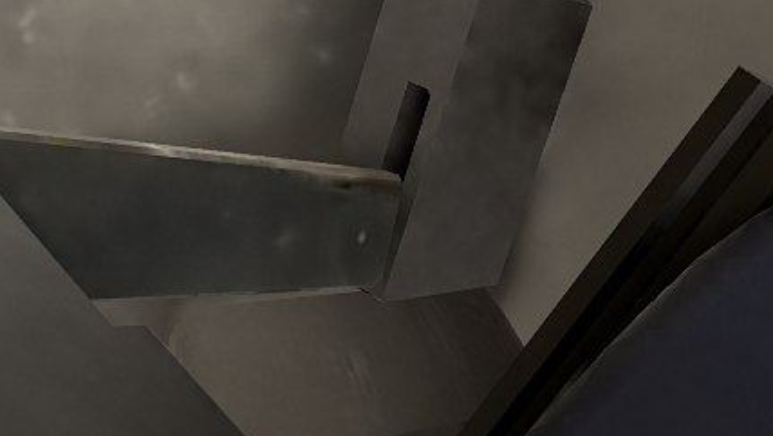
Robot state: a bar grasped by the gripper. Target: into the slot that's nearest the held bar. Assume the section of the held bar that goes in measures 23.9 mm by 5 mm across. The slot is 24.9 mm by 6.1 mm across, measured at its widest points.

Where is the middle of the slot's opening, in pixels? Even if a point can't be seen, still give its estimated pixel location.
[401, 144]
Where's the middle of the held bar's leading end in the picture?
[386, 228]
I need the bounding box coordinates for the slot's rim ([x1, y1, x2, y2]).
[372, 81, 429, 205]
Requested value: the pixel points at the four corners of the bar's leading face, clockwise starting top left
[388, 171], [407, 177], [384, 285], [366, 278]
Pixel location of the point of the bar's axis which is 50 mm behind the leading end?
[200, 225]
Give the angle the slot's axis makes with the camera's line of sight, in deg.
34 deg
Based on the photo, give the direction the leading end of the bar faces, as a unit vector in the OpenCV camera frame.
[0.68, 0.05, 0.73]
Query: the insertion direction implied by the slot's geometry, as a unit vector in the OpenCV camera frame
[0.63, 0.00, 0.77]
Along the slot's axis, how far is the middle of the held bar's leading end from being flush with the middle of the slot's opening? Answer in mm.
2.0 mm
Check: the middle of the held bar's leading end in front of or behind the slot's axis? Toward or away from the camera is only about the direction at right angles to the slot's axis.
Behind
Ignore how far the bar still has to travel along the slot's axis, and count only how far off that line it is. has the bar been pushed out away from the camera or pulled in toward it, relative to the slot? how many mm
pushed out away from the camera, 2.7 mm
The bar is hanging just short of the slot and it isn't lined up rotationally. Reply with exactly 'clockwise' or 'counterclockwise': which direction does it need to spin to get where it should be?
clockwise
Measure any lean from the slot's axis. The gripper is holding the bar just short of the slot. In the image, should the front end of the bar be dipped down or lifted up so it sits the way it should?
up
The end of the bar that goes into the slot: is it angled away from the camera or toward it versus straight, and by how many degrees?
Toward the camera, 4°
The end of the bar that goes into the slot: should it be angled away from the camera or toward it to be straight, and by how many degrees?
Away from the camera, 4°
